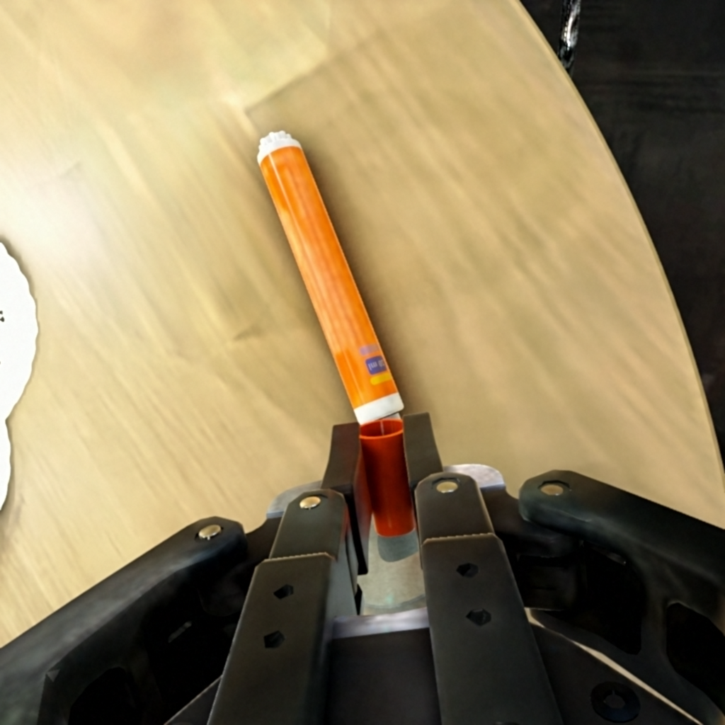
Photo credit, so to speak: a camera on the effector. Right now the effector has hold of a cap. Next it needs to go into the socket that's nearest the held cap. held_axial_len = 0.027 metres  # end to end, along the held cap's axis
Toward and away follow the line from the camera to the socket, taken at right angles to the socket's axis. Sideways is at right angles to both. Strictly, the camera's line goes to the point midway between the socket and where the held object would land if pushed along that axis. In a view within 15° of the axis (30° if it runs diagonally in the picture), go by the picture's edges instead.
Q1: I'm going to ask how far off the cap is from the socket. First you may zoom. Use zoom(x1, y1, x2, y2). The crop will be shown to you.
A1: zoom(270, 400, 470, 600)
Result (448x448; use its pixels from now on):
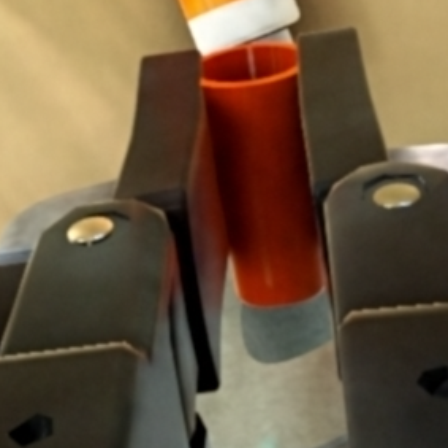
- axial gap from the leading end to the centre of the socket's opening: 5.3 mm

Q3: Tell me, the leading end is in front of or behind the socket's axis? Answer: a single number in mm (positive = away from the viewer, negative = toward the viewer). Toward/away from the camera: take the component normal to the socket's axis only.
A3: -1.7

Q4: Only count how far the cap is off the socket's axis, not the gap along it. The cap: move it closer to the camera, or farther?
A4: Farther

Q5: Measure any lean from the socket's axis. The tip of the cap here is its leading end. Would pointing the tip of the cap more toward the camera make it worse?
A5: Yes

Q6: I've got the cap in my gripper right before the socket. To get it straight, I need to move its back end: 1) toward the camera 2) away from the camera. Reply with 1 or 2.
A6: 1
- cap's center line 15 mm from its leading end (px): (263, 165)
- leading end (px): (281, 286)
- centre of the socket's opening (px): (297, 304)
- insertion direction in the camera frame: [0.48, 0.76, 0.44]

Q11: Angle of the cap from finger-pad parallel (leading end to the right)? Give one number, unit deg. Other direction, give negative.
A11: -0.2
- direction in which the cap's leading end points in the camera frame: [0.15, 0.97, 0.20]
